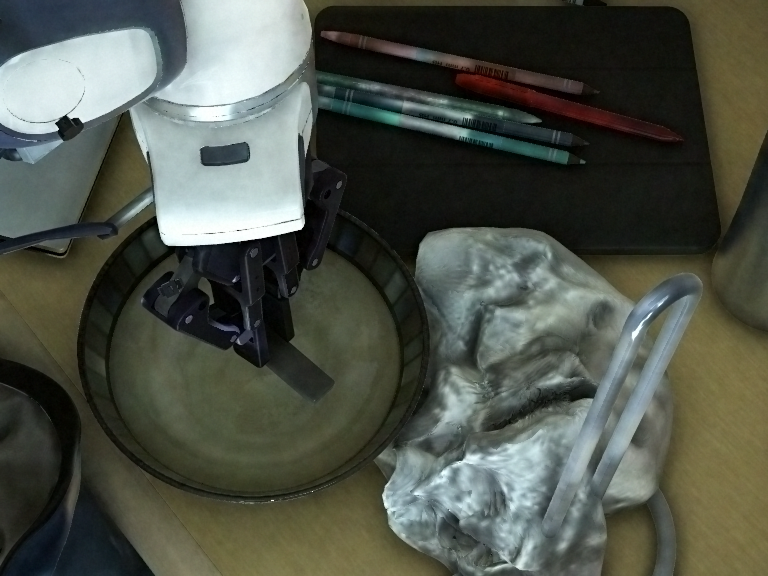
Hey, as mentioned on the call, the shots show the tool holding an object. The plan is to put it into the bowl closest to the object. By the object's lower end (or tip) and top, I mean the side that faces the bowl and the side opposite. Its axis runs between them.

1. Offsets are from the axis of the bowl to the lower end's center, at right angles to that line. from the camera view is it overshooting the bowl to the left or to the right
to the right

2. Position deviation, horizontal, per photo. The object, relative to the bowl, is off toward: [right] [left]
Right

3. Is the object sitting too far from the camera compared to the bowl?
No

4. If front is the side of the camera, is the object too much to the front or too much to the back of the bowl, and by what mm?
Too much to the front, 17 mm.

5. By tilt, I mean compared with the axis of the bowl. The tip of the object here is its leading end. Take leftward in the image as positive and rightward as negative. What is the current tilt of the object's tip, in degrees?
5.4°
